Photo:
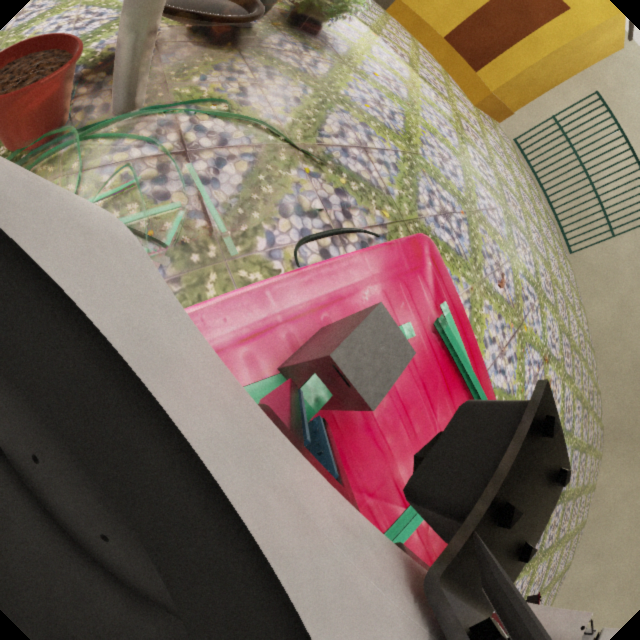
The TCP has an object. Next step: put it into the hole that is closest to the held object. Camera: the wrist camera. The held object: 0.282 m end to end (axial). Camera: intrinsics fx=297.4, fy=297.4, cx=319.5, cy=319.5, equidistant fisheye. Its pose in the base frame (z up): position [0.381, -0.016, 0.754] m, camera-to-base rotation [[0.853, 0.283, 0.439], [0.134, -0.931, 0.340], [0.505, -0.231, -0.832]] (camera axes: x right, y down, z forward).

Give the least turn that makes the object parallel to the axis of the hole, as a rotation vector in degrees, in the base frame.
[3, -3, 0]
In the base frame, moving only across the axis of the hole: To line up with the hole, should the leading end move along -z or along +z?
+z
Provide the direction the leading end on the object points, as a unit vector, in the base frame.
[0.61, 0.79, -0.07]
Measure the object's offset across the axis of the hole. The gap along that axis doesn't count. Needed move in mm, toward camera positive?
3 mm
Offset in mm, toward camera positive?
-3 mm
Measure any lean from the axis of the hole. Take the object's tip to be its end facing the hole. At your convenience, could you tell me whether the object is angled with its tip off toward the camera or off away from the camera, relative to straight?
Away
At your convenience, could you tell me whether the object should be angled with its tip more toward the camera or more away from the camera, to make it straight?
Toward
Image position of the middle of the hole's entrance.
[341, 376]
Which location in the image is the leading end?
[323, 384]
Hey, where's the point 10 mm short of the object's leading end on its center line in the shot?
[312, 397]
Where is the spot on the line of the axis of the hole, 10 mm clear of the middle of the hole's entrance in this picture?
[330, 388]
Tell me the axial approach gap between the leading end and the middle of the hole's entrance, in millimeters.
9 mm
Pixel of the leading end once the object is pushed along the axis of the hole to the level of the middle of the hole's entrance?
[334, 372]
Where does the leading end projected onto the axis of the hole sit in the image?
[330, 388]
